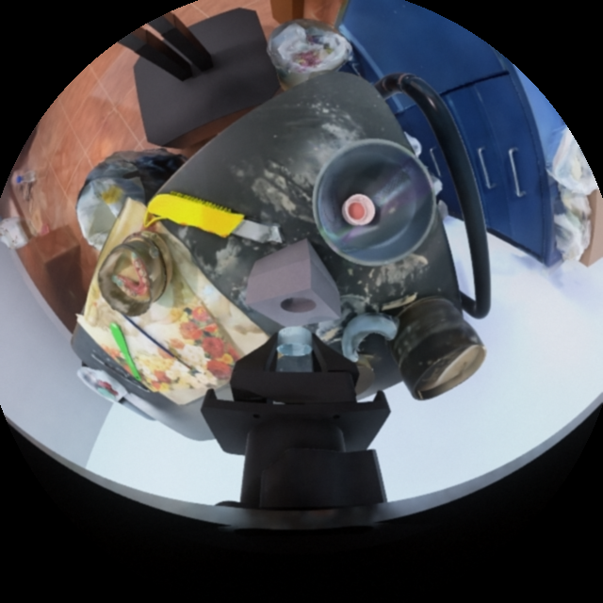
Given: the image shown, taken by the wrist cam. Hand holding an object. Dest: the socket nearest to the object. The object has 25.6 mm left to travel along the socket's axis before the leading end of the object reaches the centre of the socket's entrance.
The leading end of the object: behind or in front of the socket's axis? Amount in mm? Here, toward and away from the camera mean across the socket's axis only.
Can't tell exactly from this view: somewhere between 2 mm behind and 12 mm behind. I'd look again from closer, or from another side.
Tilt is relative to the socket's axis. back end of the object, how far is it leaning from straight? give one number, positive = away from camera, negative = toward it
-9°
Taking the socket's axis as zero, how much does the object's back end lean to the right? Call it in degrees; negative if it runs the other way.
0
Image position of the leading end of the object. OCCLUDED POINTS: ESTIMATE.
[294, 333]
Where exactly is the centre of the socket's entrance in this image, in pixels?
[298, 305]
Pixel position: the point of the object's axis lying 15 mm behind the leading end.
[294, 348]
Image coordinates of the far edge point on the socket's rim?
[298, 312]
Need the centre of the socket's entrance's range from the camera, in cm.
20.5 cm
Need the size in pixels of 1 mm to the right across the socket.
1.1
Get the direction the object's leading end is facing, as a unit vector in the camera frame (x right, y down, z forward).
[-0.01, -0.83, 0.56]
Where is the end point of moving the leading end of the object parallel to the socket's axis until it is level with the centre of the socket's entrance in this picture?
[295, 308]
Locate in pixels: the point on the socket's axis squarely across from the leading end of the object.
[297, 331]
